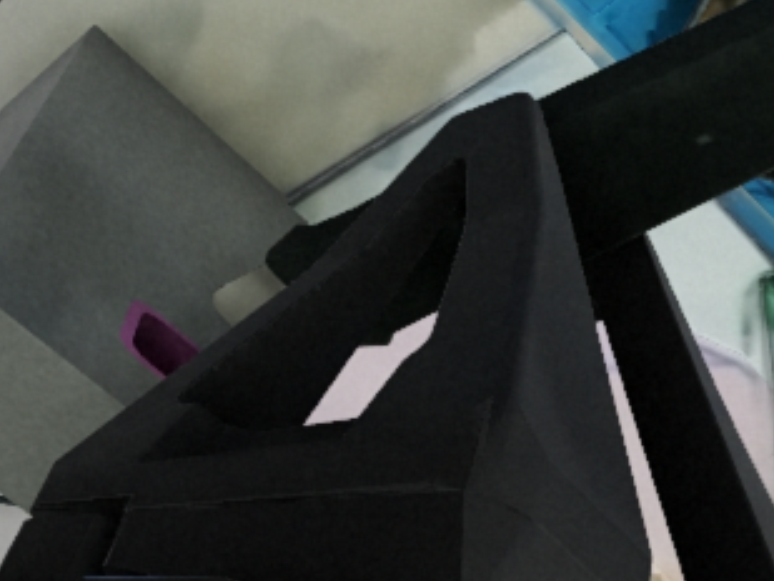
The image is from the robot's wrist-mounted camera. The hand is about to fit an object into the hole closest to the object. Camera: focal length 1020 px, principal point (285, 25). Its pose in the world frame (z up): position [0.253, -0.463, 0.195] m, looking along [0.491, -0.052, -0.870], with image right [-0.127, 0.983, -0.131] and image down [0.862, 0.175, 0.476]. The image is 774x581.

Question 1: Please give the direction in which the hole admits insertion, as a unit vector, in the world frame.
[0.79, -0.62, 0.00]
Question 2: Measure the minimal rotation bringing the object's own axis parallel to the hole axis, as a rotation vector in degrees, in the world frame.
[-2, -3, 5]
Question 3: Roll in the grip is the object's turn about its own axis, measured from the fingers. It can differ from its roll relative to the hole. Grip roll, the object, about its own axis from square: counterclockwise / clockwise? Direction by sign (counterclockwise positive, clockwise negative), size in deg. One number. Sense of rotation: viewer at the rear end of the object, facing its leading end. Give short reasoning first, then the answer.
Across its leading end, its midline runs from (206, 301) to (275, 364)
Square in the fingers, that would run from (206, 301) to (275, 365)
So it's rolled about 1° counterclockwise
=> 1
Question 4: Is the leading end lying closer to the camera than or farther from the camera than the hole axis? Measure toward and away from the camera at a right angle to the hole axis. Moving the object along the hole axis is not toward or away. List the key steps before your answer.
Leading end at (241, 333), hole at (192, 371)
Gap along the axis ≈ 15.3 mm
Pushed straight in, it lands at (184, 371)
Its miss has a component of 6.9 px closer to the camera
Scale that way ≈ 3.6 px/mm
Offset = 6.9 / 3.6 = 1.9 mm
=> closer
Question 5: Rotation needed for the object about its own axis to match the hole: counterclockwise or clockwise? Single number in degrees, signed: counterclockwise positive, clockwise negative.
-2
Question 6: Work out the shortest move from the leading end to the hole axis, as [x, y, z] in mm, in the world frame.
[1.0, 1.3, -1.2]
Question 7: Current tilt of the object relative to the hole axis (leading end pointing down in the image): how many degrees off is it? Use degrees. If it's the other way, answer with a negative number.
-6
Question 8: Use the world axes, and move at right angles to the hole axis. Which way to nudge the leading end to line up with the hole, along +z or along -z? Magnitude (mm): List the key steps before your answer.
Move down in the image ≈ 0.8 mm, along [0.53, 0.67, 0.52]
Move farther from the camera ≈ 1.9 mm, along [0.32, 0.41, -0.85]
z: 0.8 × 0.52 + 1.9 × -0.85 = -1.2 mm
=> 1.2 mm -z
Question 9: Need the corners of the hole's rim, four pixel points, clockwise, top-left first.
(144, 306), (249, 393), (240, 436), (129, 347)
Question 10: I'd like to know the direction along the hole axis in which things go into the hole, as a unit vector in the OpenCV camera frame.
[-0.71, 0.57, 0.42]
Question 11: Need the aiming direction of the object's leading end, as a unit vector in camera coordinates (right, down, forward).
[-0.75, 0.48, 0.44]
